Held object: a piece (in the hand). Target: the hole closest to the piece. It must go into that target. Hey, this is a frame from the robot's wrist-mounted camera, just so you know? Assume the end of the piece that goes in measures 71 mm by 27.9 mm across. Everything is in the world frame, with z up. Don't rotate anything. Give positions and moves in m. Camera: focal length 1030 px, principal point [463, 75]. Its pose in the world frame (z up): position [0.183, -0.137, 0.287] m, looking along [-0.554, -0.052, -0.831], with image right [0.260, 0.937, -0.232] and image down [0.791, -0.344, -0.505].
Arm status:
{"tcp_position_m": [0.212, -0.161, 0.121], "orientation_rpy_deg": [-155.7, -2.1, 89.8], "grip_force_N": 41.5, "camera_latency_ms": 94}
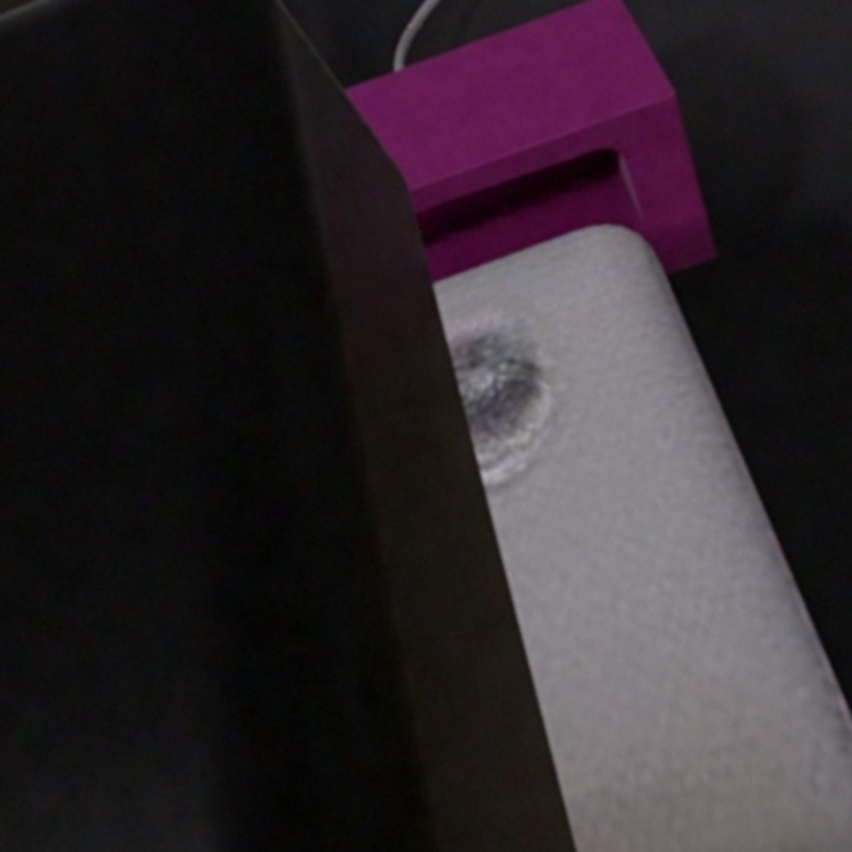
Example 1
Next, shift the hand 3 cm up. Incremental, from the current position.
[0.000, 0.000, 0.030]

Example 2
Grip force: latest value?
41.5 N
